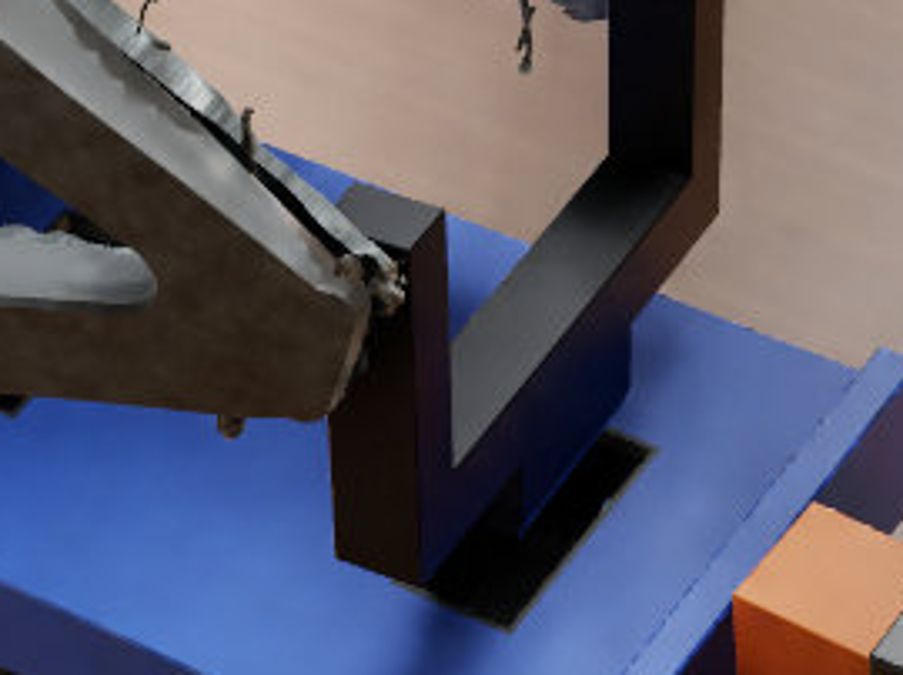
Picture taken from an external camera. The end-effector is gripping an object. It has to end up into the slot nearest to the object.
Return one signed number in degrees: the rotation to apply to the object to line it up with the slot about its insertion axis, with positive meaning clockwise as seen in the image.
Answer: 5
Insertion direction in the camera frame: [0.15, 0.67, 0.73]
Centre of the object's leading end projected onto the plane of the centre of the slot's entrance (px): (539, 493)
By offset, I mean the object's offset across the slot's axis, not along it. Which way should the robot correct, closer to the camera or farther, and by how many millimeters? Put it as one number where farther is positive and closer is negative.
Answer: -2 mm
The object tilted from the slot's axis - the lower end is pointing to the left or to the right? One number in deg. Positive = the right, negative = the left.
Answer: -4
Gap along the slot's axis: 4 mm
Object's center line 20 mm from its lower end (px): (533, 276)
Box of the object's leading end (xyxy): [442, 383, 627, 544]
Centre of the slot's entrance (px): (527, 515)
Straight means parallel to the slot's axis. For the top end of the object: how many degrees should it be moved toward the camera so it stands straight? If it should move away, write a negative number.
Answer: +6°
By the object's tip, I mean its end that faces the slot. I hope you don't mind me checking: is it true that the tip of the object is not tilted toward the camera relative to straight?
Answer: No
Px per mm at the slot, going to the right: 11.9
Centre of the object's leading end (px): (535, 462)
